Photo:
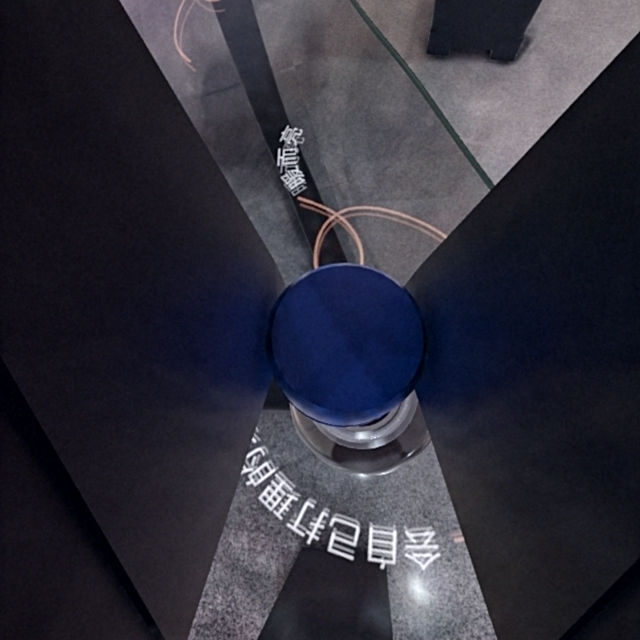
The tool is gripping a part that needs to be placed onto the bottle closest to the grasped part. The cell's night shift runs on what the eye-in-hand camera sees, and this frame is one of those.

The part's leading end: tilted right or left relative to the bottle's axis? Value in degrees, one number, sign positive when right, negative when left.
-7
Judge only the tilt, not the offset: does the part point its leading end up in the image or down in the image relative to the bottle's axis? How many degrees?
Down, 5 degrees
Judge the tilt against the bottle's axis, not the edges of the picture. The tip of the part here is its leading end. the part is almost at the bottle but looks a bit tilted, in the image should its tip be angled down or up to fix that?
its tip should be angled up.
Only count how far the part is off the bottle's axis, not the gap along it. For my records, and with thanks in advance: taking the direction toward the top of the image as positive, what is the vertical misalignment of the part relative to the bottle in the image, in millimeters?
+6 mm
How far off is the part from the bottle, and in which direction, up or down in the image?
6 mm up
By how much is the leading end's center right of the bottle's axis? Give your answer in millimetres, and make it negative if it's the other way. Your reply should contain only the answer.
-3
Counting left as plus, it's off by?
3 mm
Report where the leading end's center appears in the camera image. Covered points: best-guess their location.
(342, 356)
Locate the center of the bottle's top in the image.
(358, 386)
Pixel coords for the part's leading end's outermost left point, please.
(274, 356)
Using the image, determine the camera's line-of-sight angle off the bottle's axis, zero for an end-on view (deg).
3 degrees
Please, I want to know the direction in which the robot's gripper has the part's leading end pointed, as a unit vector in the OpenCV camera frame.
[0.01, 0.31, 0.95]
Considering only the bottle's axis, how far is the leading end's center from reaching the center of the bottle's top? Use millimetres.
Unclear when looking along the axis: probably 4 to 15 mm. A look from the side would help.
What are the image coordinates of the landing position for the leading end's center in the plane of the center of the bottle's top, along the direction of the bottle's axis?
(344, 361)
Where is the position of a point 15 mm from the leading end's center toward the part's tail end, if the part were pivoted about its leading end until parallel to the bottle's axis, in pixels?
(336, 346)
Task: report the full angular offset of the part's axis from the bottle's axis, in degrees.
8 degrees
